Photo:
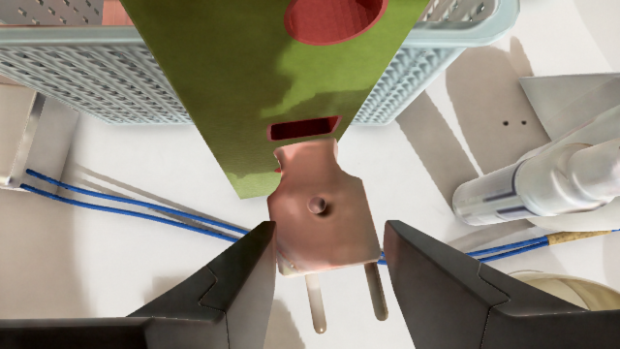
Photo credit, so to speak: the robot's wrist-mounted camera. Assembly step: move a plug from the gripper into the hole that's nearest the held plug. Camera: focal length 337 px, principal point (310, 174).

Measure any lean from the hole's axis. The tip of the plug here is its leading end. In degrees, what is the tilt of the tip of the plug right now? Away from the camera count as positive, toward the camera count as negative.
+10°
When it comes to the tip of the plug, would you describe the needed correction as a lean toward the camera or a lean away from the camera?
Toward
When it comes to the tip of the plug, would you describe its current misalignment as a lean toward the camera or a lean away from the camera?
Away
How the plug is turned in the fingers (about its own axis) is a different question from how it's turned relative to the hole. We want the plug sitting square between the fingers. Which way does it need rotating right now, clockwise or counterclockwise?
It needs rotating clockwise, by 10°.
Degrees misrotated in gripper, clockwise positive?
-10°
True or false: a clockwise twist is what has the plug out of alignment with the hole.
False
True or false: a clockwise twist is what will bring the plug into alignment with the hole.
True
